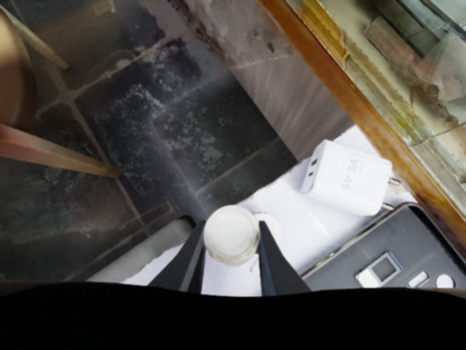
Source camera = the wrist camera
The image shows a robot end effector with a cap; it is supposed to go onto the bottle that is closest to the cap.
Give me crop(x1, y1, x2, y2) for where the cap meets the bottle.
crop(140, 140, 310, 310)
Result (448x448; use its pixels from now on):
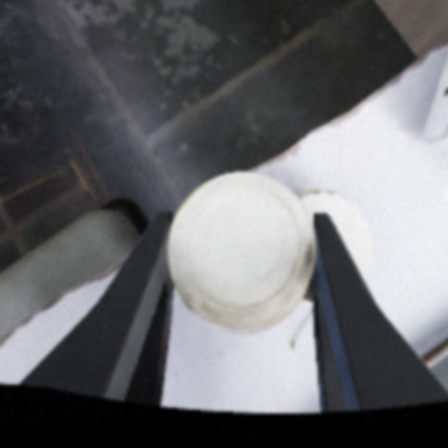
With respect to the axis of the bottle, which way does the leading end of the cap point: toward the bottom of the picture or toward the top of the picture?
down
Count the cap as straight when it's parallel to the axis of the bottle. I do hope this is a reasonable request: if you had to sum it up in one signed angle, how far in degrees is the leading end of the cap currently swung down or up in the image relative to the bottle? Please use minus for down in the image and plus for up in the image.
-15°
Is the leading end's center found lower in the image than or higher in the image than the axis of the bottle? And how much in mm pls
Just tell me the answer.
2 mm lower
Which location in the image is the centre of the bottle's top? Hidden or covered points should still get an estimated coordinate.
(321, 247)
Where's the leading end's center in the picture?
(242, 258)
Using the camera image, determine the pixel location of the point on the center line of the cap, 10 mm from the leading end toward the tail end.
(241, 248)
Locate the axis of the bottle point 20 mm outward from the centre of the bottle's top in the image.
(331, 253)
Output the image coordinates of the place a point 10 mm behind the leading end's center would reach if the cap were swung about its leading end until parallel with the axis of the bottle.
(241, 262)
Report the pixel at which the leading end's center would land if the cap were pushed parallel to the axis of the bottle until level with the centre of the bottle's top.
(243, 256)
